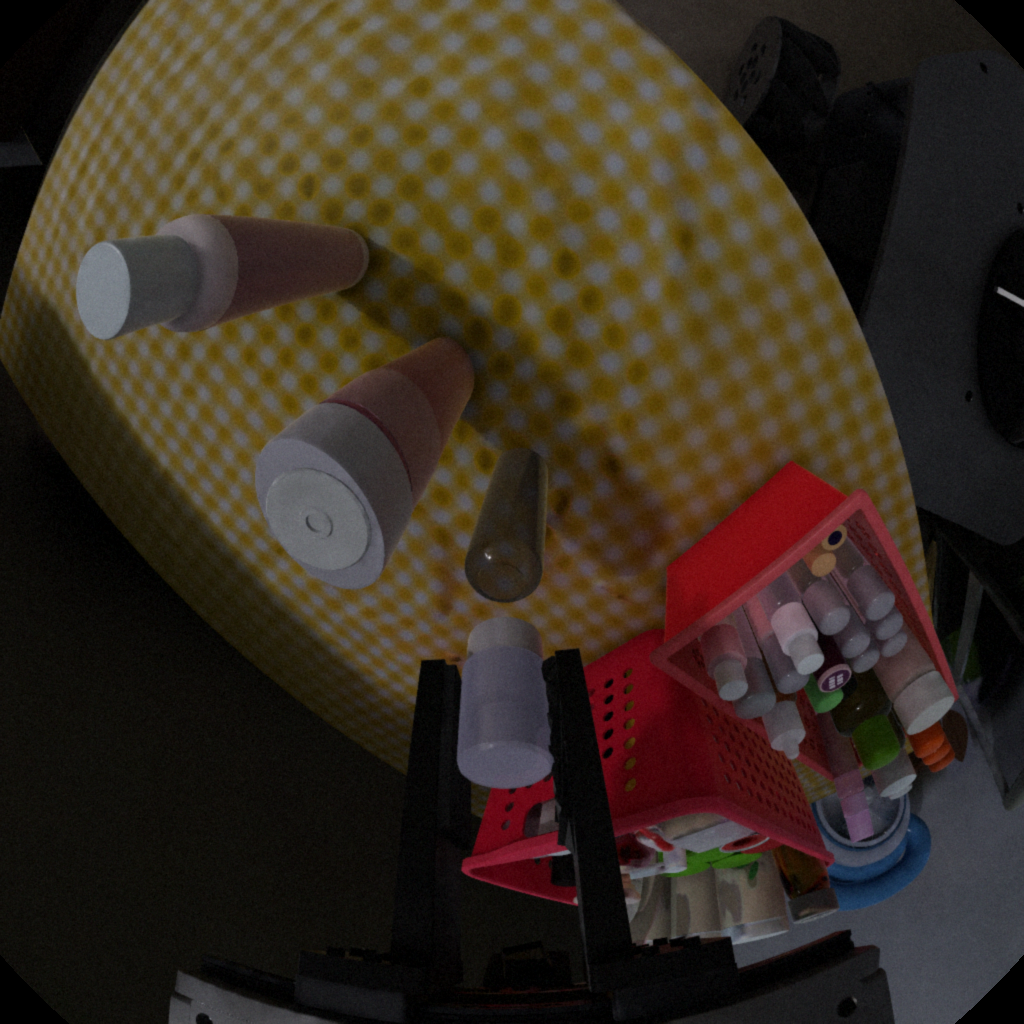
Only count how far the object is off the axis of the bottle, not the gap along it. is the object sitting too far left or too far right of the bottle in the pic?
too far right
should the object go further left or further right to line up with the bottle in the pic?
further left
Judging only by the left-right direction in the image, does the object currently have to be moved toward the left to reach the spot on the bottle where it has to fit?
Yes
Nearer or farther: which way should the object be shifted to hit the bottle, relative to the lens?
Farther
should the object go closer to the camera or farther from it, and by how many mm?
farther from the camera, 3 mm
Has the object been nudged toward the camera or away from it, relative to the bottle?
Toward it
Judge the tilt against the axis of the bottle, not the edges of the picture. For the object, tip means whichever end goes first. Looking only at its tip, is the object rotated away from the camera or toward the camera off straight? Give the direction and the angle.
Away from the camera, 1.7°
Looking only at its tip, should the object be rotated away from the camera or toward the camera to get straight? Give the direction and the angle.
Toward the camera, 1.7°
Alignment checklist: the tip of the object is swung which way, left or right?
left
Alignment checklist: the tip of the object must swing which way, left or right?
right
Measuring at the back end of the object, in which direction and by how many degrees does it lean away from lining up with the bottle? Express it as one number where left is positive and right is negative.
-6.0°
